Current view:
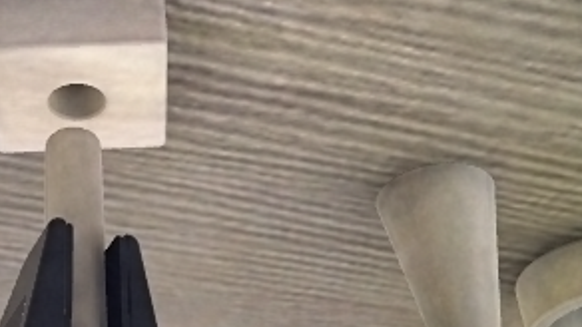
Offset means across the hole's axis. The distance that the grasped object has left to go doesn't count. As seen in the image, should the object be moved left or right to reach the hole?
Right

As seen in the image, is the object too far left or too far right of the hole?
Too far left

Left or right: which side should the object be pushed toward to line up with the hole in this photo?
right

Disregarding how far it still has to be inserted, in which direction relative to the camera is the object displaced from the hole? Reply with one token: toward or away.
toward

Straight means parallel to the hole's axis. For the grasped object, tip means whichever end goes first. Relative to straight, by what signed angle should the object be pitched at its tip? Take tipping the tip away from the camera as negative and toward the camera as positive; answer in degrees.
+7.0°

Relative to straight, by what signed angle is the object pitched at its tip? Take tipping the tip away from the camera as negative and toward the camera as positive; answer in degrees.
-7.0°

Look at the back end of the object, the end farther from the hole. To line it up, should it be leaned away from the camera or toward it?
Away
